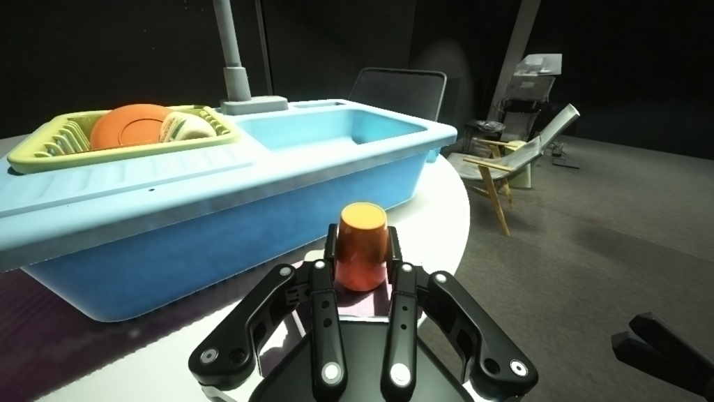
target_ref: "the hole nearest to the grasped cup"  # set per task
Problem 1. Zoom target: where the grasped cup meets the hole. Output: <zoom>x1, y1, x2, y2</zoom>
<zoom>290, 170, 440, 320</zoom>
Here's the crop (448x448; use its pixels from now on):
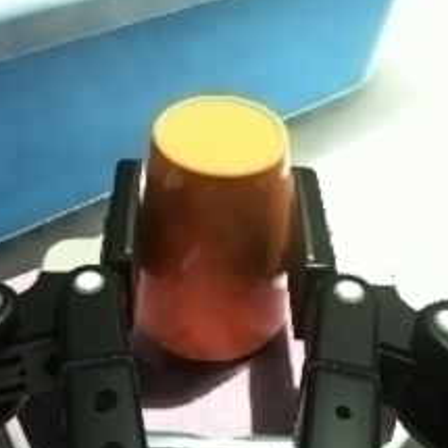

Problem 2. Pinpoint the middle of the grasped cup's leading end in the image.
(209, 296)

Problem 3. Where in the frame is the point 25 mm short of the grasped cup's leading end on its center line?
(214, 225)

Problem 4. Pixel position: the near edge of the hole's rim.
(189, 375)

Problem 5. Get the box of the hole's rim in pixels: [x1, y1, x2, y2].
[110, 245, 277, 375]

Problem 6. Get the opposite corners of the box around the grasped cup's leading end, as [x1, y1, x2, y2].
[132, 242, 286, 361]

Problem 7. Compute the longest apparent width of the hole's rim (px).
168

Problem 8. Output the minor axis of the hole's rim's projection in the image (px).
129

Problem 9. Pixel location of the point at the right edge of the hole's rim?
(278, 308)

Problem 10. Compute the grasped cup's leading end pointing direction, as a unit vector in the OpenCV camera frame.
[-0.04, 0.85, 0.53]

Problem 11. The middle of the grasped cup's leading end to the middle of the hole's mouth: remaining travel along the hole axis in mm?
3.1 mm

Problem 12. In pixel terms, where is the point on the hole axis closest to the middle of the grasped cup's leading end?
(194, 295)

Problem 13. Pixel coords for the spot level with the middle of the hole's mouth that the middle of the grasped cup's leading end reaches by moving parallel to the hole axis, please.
(208, 305)

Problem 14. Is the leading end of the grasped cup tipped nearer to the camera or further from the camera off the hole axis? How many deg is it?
1.4 degrees further

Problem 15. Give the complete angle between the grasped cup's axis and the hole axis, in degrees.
1.5
